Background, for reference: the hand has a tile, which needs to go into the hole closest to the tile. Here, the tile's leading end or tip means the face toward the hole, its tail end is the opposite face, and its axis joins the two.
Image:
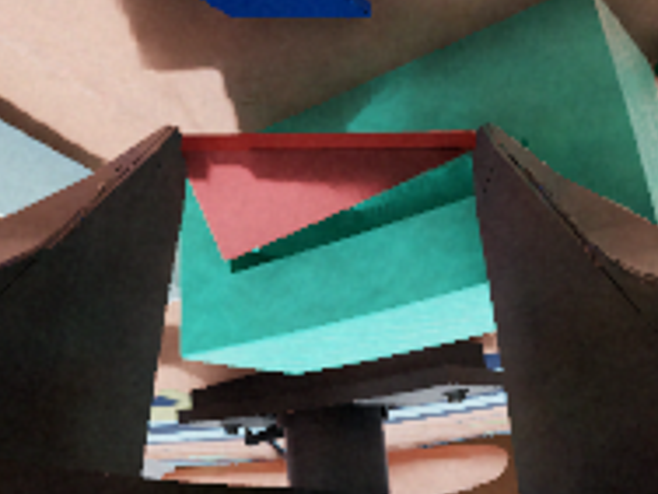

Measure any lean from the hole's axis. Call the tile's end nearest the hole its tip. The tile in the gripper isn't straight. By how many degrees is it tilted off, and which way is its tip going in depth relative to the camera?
10°, tip toward the camera
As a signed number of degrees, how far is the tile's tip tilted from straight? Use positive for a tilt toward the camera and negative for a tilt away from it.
+10°
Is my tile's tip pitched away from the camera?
No.
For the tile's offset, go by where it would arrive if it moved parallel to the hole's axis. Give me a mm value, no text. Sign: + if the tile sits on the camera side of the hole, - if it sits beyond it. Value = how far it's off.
-3.3
